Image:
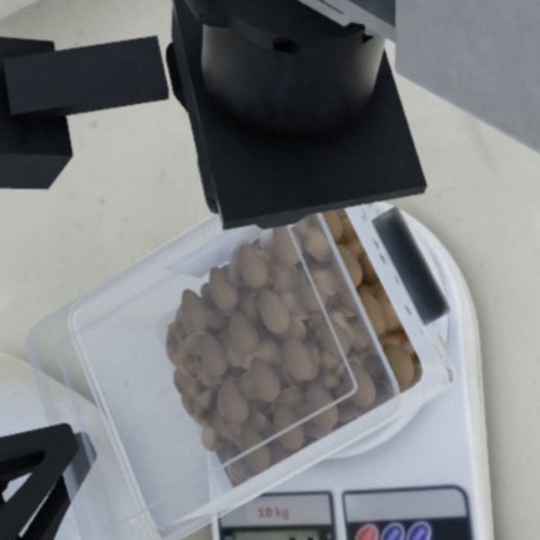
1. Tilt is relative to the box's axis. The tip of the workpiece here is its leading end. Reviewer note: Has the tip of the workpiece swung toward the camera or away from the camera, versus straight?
The tip has swung 2° toward the camera.

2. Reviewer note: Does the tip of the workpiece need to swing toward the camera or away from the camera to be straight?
The tip needs to swing 2° away from the camera.

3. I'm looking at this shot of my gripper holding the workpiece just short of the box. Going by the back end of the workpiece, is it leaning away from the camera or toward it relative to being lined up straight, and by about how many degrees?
Away from the camera, 2°

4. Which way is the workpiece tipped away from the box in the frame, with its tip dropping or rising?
dropping

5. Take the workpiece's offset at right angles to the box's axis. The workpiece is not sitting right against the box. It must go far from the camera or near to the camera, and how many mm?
Near to the camera, by 5.7 mm.

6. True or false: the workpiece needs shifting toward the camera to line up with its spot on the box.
True

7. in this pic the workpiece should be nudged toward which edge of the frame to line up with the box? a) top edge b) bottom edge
a

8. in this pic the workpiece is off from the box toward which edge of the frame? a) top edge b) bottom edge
b
